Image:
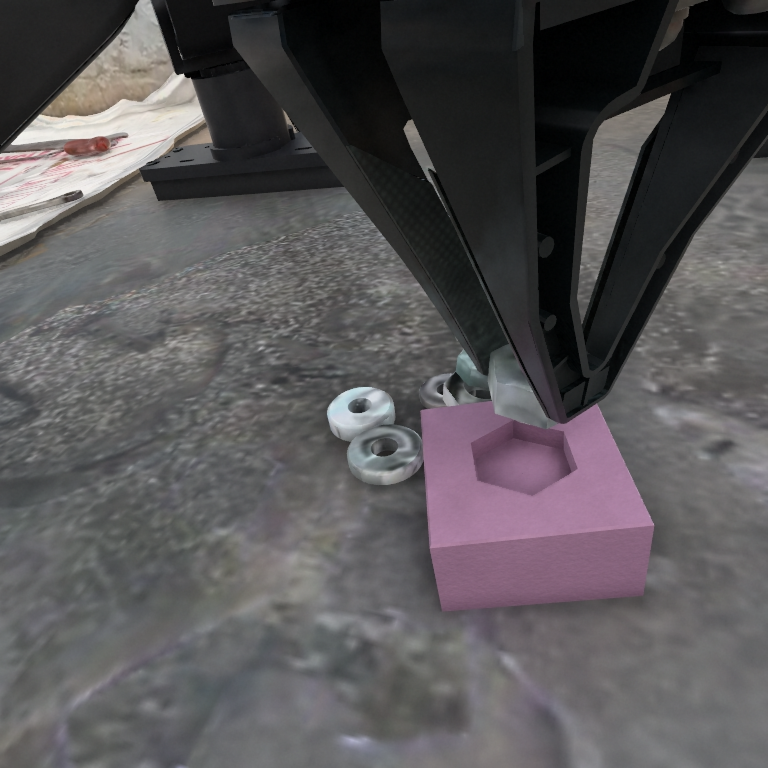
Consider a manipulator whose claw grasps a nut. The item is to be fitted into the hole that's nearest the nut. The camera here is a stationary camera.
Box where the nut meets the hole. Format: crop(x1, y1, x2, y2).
crop(430, 320, 660, 550)
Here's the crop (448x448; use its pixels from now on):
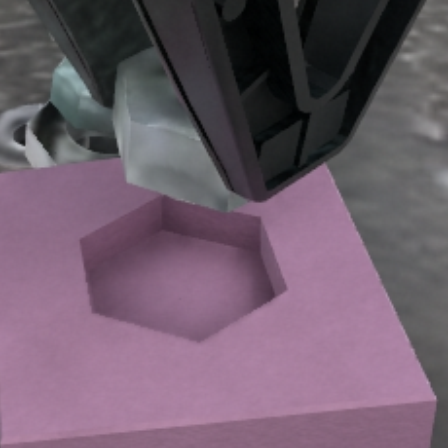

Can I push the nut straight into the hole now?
No. Swing the nut's top 7° to the left, pivoting on its lower end. Shift the nut 3 mm to the left and 2 mm nearer to the camera. Then guide it straight in.
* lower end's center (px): (204, 151)
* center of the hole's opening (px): (178, 263)
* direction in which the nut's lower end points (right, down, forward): [0.06, 0.78, 0.62]
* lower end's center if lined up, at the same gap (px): (174, 161)
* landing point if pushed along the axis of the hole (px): (206, 253)
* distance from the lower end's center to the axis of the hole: 4 mm
